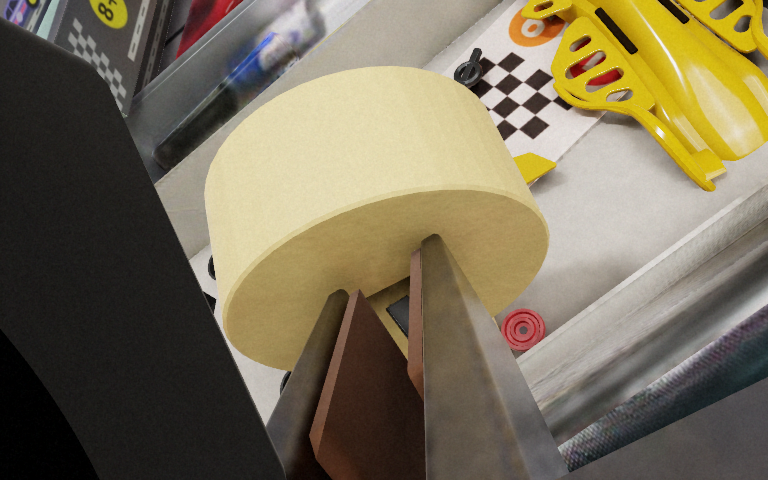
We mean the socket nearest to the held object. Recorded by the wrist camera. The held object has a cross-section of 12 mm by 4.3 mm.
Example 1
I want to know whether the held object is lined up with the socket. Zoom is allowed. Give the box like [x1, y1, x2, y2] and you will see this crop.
[330, 180, 530, 380]
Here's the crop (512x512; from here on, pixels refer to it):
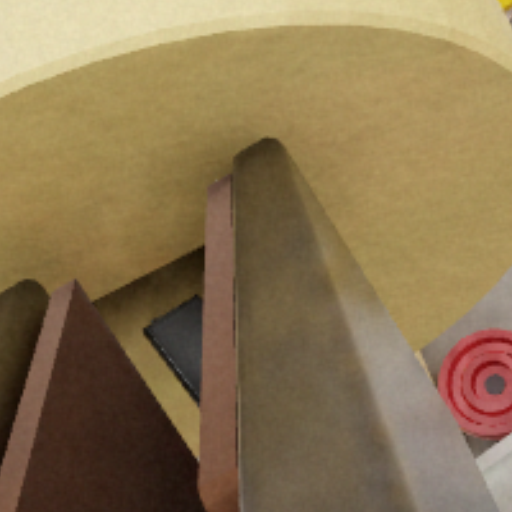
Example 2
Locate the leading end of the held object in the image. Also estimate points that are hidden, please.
[207, 297]
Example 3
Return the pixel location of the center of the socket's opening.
[161, 301]
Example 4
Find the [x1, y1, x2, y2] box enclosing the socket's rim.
[43, 234, 263, 357]
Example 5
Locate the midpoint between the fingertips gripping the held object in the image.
[226, 367]
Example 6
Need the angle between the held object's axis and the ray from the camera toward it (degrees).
72
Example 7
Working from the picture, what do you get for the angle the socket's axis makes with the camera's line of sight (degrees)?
62
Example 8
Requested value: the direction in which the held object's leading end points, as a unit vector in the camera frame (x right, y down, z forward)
[-0.39, -0.82, 0.41]
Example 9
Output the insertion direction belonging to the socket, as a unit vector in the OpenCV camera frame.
[-0.27, -0.80, 0.54]
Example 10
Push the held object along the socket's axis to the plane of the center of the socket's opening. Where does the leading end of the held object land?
[196, 263]
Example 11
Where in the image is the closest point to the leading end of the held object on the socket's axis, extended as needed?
[172, 334]
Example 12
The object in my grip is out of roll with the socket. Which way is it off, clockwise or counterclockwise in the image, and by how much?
Clockwise, by 25°.
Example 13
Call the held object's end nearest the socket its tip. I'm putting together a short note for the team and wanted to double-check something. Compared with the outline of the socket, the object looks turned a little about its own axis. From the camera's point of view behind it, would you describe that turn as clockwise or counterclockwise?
Clockwise
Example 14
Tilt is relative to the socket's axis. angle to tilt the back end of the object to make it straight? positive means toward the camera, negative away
+9°
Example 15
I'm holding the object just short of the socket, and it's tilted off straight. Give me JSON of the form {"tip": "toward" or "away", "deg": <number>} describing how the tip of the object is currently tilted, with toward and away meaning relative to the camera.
{"tip": "toward", "deg": 9}
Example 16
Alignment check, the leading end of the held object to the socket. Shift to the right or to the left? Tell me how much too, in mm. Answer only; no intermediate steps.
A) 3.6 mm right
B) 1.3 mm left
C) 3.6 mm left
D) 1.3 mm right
C
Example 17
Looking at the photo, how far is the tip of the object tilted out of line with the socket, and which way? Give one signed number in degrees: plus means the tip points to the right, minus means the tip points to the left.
-6°
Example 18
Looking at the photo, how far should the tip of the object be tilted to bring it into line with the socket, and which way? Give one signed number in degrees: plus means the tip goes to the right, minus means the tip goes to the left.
6°
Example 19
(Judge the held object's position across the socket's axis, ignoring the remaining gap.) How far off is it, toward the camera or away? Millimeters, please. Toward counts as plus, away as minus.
+4.2 mm
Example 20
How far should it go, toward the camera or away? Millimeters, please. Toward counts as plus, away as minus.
-4.2 mm
